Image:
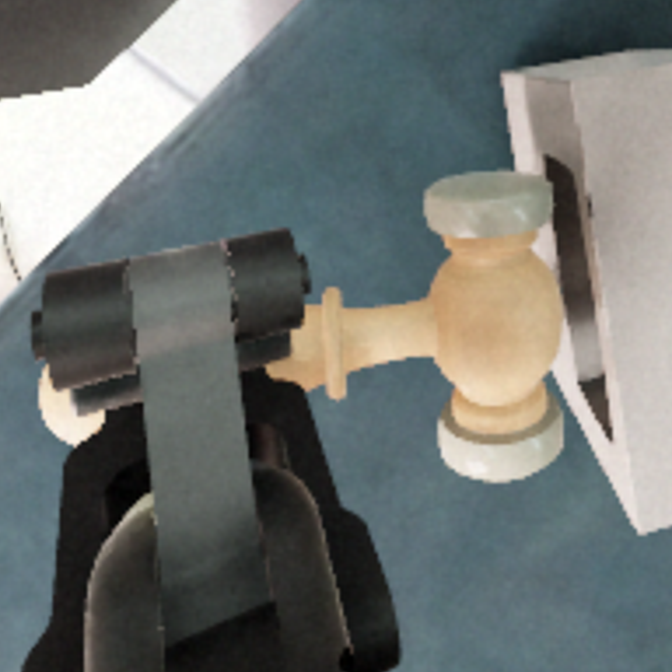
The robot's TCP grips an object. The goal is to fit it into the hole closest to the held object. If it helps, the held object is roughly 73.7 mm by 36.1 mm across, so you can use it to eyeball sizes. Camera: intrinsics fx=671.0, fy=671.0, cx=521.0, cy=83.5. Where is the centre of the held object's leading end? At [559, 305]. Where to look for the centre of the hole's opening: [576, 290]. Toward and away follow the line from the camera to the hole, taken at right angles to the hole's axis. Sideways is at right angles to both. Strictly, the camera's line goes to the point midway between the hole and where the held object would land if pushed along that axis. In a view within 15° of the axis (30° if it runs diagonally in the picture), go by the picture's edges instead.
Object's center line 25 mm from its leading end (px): [469, 319]
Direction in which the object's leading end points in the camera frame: [0.96, -0.07, 0.27]
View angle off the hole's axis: 78°
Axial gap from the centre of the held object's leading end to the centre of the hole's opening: 6 mm
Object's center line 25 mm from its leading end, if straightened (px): [469, 326]
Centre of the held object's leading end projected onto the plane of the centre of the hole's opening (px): [579, 300]
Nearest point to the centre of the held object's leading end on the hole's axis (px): [555, 295]

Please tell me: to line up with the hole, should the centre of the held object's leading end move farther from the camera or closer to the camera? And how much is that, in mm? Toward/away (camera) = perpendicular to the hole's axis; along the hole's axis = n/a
Unclear from this view: probably between 15 mm closer and 5 mm farther. A closer look or another angle would help.

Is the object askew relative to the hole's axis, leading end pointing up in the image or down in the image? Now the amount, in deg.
4° down

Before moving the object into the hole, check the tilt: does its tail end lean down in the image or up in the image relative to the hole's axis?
Up

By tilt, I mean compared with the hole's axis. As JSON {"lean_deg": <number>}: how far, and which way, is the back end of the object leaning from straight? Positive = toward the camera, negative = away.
{"lean_deg": 6}

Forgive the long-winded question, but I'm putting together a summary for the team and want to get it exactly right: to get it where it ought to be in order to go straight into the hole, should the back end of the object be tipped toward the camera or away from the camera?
Away
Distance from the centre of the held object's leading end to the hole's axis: 3 mm
